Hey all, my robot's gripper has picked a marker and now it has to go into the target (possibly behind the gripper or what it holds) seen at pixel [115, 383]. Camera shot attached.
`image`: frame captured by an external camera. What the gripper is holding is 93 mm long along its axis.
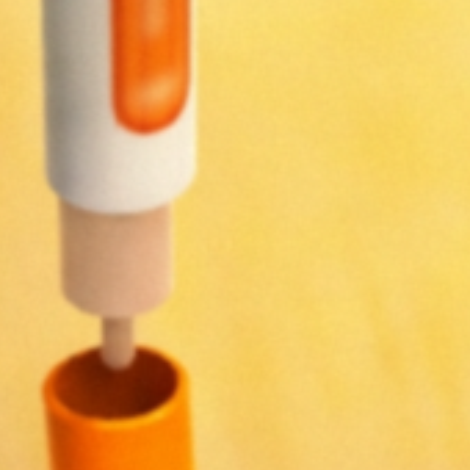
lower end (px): [118, 366]
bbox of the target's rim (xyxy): [52, 347, 178, 420]
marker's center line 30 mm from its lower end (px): [110, 16]
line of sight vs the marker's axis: 52 degrees
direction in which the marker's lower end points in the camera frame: [0.00, 0.80, 0.60]
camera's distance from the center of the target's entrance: 48.4 cm
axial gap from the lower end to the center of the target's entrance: 1.4 mm
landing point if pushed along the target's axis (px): [119, 382]

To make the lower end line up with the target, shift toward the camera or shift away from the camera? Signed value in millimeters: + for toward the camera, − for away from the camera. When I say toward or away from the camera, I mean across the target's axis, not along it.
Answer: +0.1

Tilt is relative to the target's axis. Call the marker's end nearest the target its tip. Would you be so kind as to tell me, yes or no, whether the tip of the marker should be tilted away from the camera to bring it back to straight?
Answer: No

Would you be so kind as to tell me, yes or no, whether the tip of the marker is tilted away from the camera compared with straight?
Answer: Yes

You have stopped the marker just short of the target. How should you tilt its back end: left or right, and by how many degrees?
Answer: Left, 2°

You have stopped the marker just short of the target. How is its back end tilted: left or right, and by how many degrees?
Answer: Right, 2°
